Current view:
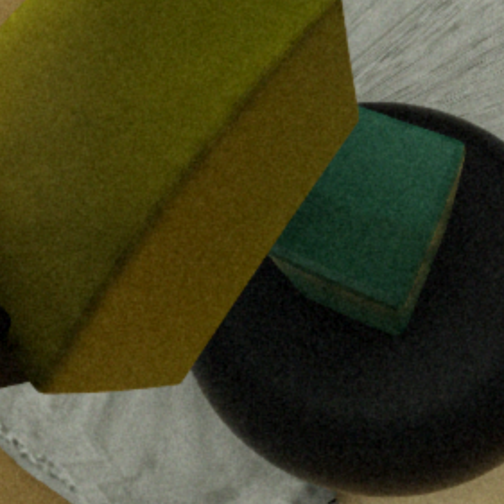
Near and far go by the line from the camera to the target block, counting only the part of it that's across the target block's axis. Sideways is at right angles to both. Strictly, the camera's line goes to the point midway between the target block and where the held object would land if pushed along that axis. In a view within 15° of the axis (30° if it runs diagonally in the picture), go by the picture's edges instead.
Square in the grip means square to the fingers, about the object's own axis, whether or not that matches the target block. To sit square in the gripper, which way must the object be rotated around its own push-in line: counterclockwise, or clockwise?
It must be rotated counterclockwise, by 8 degrees.
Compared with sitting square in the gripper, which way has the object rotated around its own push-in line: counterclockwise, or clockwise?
It has rotated clockwise, by 8 degrees.
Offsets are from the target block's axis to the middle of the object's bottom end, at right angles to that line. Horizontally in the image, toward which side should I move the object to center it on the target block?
The right.
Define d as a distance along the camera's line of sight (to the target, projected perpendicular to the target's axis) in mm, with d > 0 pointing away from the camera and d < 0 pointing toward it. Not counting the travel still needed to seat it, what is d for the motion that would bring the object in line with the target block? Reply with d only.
5.1
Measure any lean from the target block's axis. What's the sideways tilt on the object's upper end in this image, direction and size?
Left, 4°
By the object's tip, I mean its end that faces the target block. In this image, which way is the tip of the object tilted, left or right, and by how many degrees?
Right, 4 degrees
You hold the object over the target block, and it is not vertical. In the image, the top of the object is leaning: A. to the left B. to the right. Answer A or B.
A
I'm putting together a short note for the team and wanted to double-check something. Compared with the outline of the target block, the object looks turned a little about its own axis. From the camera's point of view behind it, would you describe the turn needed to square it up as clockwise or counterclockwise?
Counterclockwise
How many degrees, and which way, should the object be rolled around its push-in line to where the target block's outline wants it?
7° counterclockwise.
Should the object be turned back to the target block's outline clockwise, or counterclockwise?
counterclockwise
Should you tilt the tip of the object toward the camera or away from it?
toward
